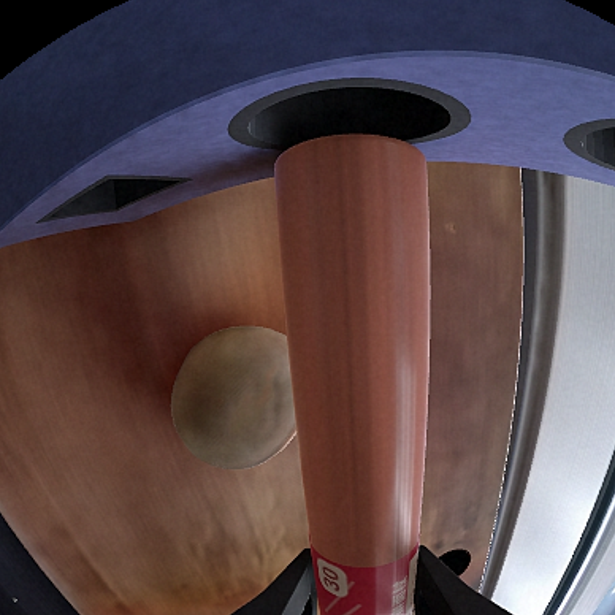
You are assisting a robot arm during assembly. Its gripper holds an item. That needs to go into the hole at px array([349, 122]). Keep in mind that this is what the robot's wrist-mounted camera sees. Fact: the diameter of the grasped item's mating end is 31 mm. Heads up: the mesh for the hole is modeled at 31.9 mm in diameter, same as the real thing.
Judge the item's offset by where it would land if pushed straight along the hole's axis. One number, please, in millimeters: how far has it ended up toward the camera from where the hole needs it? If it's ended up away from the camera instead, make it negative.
-19.1 mm
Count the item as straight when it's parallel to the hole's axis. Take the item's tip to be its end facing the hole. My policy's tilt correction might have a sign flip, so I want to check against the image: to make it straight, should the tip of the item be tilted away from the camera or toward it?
The tip should be tilted toward the camera.
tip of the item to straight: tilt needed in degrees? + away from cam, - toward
-5°
